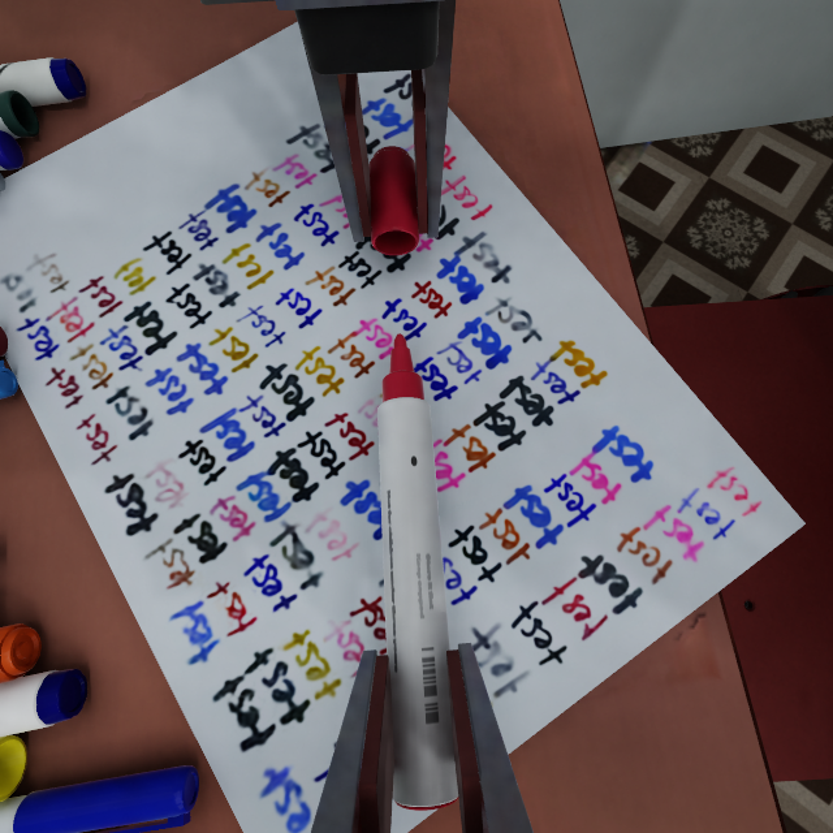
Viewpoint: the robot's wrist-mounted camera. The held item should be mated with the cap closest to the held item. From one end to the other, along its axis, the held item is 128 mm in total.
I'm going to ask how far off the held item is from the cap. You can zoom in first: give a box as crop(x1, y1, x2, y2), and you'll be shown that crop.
crop(240, 180, 500, 440)
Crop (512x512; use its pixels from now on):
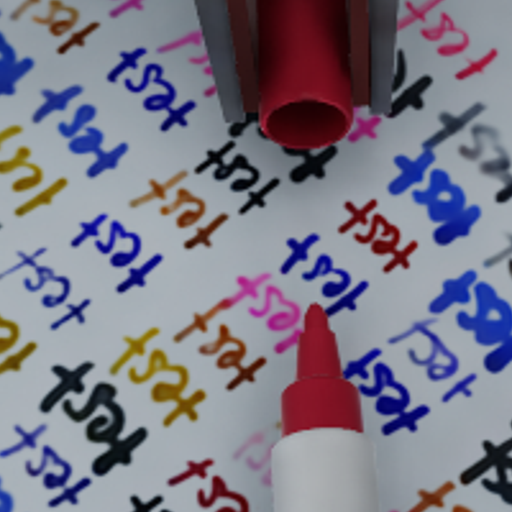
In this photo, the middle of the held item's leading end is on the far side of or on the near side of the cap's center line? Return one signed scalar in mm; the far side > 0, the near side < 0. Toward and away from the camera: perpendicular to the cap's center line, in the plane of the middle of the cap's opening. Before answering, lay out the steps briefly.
Leading end at (314, 302), cap at (306, 124)
Gap along the axis ≈ 31.2 mm
Pushed straight in, it lands at (307, 138)
Its miss has a component of 13.7 px to the far side
Scale that way ≈ 3.25 px/mm
Offset = 13.7 / 3.25 = 4.2 mm
Answer: 4.2
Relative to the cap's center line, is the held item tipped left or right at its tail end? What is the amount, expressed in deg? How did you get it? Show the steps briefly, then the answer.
Leading end at (314, 302)
30 mm back along its center line: (324, 466)
If it were straight, that would be at (322, 474)
The difference has a component of 2.1 px right
At about 6.25 px/mm, that's 2.1 / 6.25 = 0.3 mm
Its tail end leans asin(0.3 / 30) = 1° that way, so its leading end points left
Answer: Right, 1 degree
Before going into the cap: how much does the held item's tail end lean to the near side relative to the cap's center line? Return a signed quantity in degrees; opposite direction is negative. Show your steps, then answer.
If it were straight, the held item would be seen about 67° from end-on
It's seen about 59° from end-on
Its tail end leans 67 - 59 = 8° to the near side, so its leading end points to the far side
Answer: 8
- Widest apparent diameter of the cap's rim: 81 px
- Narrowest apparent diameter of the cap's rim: 46 px
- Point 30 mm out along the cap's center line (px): (314, 285)
